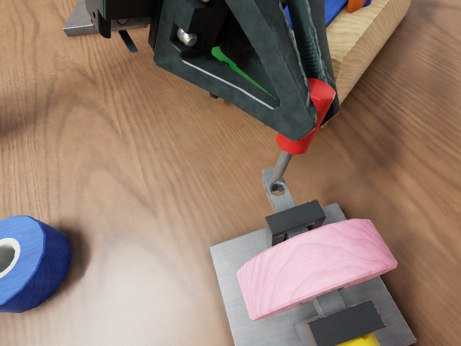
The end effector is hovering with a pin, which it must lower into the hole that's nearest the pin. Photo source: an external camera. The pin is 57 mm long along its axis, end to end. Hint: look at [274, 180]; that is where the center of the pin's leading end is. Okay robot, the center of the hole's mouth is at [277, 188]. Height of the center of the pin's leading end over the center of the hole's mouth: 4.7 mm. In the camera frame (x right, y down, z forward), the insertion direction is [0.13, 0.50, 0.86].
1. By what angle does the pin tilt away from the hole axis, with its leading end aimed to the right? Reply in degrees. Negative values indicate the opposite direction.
-15
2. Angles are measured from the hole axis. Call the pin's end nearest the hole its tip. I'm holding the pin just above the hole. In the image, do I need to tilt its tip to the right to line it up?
Yes
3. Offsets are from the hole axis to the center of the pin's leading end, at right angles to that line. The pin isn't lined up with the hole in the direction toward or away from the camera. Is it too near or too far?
Too far
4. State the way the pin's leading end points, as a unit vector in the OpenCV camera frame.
[-0.16, 0.66, 0.74]
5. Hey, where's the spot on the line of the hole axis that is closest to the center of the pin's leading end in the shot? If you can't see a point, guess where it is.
[277, 184]
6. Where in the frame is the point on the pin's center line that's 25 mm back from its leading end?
[289, 147]
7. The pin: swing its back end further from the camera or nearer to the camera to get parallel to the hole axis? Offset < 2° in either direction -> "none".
Nearer
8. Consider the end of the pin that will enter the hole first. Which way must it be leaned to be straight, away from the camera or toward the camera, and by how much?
Away from the camera, 14°
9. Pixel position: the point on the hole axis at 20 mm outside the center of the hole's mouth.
[278, 170]
